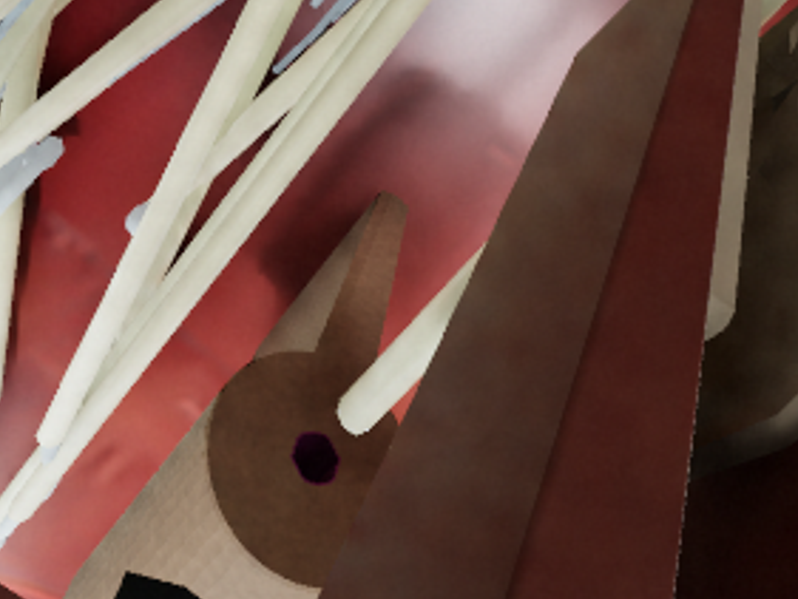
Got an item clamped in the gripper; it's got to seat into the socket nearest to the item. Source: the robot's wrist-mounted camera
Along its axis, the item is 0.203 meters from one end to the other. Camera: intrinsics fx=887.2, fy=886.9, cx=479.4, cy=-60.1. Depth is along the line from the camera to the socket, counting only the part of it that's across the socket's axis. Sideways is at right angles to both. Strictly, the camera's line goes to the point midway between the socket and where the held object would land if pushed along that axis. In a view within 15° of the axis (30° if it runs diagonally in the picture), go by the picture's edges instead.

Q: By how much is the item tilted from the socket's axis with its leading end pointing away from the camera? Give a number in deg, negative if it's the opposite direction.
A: 0
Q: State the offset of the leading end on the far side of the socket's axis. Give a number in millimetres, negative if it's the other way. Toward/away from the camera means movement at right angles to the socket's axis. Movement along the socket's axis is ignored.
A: 2.8
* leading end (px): (354, 414)
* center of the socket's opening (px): (316, 457)
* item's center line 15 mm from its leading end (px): (417, 348)
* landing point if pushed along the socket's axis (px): (328, 443)
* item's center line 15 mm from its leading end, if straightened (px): (416, 346)
